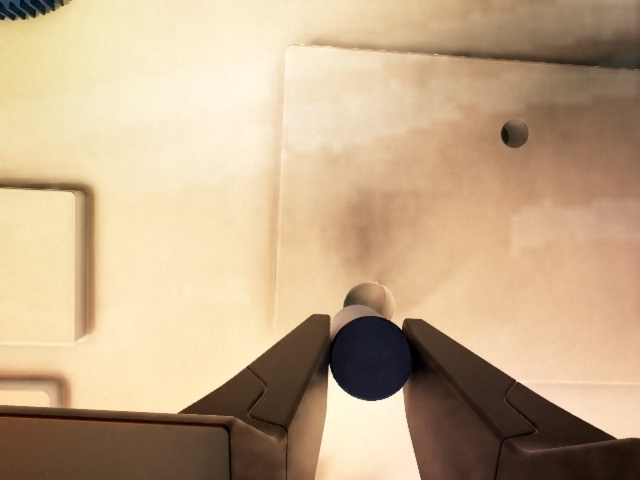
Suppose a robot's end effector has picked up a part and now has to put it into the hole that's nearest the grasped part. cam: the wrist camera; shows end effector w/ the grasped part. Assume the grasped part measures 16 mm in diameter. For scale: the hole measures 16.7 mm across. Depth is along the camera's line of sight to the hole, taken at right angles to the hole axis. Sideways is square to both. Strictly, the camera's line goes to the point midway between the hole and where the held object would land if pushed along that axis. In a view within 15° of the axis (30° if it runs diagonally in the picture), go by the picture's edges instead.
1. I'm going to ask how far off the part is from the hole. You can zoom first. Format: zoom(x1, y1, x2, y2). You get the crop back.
zoom(240, 210, 470, 440)
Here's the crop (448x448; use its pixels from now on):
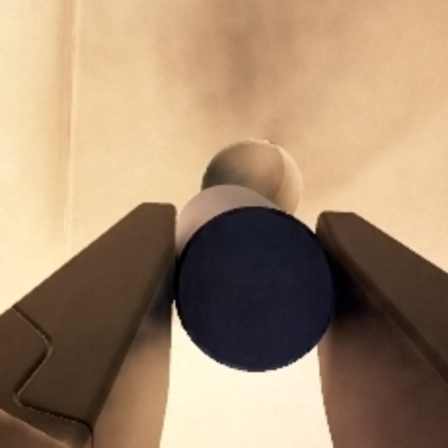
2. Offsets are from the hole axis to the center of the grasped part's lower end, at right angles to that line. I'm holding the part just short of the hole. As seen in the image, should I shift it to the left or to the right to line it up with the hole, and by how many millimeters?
To the right, 7.3 mm
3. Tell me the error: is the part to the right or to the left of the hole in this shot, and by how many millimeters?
To the left, 7.3 millimeters
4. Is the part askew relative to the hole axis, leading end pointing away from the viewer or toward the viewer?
away
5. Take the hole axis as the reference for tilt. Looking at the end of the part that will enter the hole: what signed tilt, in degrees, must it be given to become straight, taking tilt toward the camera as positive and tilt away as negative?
12°
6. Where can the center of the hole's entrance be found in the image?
(251, 189)
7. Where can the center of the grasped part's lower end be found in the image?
(227, 238)
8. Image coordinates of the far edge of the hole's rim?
(277, 230)
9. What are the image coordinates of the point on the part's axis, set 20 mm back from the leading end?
(236, 254)
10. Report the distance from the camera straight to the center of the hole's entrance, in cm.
16.4 cm
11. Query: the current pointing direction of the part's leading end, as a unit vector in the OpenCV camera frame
[0.02, 0.09, 1.00]
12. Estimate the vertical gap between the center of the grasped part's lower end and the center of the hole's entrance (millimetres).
18.5
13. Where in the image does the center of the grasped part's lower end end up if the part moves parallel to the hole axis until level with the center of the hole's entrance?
(211, 206)
